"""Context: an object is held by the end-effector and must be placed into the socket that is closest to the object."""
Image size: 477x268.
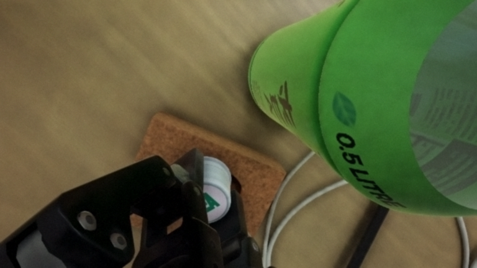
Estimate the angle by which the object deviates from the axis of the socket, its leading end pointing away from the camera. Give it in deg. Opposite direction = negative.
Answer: -13

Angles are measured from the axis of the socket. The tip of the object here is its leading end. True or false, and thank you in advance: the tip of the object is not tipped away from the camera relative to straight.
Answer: True

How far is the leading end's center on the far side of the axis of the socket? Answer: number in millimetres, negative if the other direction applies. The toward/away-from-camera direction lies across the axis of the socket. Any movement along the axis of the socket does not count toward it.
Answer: -18.4

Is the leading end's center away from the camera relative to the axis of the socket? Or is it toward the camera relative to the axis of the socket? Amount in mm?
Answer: toward, 18.4 mm

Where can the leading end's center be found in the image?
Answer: (204, 179)

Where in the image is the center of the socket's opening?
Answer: (215, 196)

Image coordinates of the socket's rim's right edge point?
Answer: (243, 196)

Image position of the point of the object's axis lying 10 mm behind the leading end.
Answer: (204, 189)

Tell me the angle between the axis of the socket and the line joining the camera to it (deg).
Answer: 24°

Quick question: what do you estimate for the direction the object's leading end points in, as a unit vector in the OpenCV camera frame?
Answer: [-0.08, -0.43, 0.90]

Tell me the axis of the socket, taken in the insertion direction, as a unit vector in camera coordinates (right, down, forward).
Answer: [-0.09, -0.22, 0.97]

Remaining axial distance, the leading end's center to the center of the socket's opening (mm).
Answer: 15.7 mm

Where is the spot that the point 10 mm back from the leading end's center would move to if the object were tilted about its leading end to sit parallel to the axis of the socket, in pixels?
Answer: (204, 185)

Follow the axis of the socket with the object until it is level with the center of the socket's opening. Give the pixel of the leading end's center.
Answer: (205, 170)

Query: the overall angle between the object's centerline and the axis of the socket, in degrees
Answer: 13°
